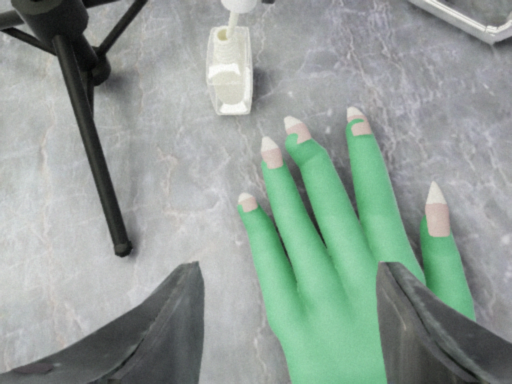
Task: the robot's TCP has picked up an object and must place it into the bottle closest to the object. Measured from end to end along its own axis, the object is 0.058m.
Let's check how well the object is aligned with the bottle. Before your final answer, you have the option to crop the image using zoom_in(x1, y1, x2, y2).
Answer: zoom_in(170, 0, 270, 100)
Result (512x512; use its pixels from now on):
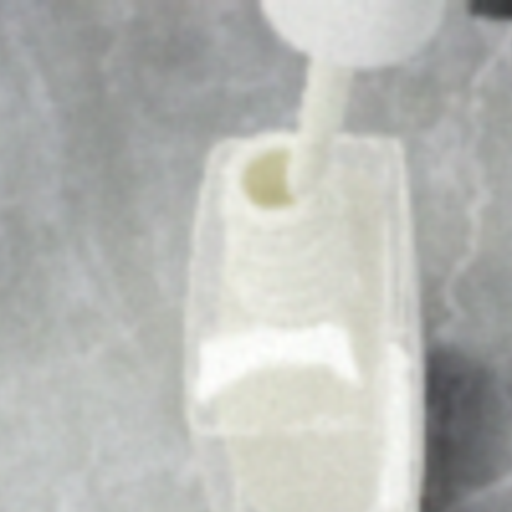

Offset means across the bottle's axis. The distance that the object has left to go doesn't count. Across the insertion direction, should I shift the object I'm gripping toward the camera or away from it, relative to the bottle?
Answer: I should shift it away from the camera.

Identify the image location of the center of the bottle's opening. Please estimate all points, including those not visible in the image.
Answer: (277, 177)

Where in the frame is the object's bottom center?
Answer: (303, 191)

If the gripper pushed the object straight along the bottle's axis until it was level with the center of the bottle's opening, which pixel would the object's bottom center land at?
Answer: (305, 203)

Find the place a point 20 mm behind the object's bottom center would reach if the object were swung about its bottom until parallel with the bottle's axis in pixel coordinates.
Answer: (270, 40)

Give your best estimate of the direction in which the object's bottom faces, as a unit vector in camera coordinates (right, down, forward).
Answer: [-0.19, 0.34, 0.92]

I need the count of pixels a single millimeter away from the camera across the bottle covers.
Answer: 8.7

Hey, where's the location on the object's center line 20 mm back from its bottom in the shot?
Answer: (336, 48)

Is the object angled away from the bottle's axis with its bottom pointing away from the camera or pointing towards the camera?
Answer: away

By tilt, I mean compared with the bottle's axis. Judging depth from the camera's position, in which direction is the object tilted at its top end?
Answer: Toward the camera's position

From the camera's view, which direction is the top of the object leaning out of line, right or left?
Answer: Right

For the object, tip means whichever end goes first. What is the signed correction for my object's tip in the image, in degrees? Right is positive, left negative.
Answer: 16°
